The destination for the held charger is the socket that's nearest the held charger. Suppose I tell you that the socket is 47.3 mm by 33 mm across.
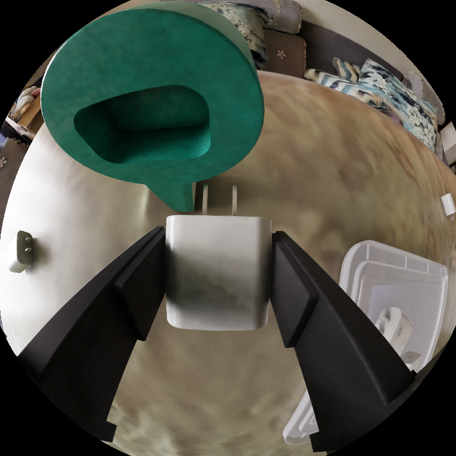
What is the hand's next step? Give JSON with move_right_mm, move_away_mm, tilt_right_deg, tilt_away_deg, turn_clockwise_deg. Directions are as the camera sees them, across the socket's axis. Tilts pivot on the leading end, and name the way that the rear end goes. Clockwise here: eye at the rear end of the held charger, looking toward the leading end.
{"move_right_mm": -34.1, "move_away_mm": -21.6, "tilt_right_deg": -2, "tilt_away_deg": -8, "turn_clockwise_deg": 0}
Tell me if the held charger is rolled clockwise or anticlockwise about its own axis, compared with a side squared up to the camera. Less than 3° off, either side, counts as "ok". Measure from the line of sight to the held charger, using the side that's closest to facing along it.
ok
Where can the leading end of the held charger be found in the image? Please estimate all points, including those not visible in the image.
(220, 185)
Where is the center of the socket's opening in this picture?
(138, 133)
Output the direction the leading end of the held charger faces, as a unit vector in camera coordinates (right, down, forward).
[0.02, -1.00, 0.08]
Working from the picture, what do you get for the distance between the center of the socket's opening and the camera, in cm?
6.2 cm
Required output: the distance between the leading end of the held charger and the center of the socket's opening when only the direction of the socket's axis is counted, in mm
4.7
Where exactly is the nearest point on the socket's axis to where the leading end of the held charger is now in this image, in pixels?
(134, 143)
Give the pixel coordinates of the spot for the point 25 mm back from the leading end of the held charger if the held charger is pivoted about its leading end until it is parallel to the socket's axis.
(218, 241)
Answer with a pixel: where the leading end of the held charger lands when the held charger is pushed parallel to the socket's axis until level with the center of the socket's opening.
(220, 176)
